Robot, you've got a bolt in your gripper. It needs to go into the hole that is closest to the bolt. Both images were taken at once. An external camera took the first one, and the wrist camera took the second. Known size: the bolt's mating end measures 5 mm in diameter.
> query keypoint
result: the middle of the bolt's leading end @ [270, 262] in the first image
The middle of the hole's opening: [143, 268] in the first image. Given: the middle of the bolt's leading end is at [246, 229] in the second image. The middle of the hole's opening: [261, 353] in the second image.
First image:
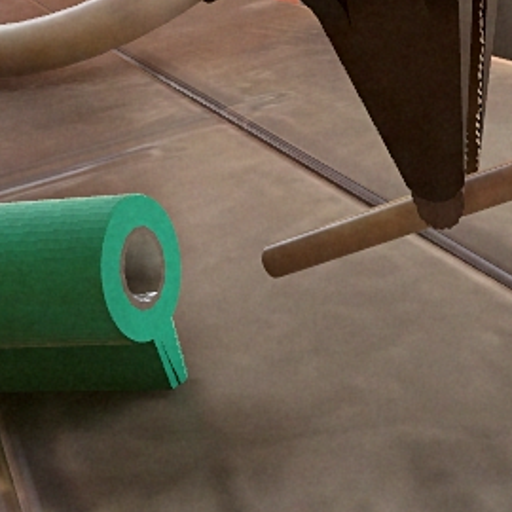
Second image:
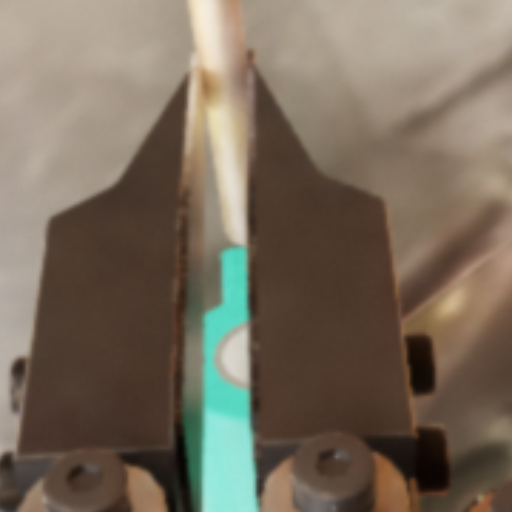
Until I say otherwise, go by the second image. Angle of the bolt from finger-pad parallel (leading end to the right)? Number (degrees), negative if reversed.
2

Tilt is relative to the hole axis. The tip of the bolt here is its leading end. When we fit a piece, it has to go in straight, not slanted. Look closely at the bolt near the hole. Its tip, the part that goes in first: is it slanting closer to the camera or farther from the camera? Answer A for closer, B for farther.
B

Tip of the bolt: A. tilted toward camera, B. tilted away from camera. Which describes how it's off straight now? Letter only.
B
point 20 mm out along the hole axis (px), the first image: [269, 261]
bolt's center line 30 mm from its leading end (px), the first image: [460, 197]
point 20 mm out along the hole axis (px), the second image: [244, 231]
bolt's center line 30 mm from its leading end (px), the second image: [223, 66]
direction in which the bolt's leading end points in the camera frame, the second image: [0.04, 0.66, 0.75]
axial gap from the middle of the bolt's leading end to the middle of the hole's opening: 20.2 mm
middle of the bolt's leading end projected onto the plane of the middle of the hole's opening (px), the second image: [264, 353]
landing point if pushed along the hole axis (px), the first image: [142, 268]

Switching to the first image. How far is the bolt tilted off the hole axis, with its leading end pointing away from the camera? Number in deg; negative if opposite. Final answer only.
7

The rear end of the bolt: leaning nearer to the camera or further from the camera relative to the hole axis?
nearer
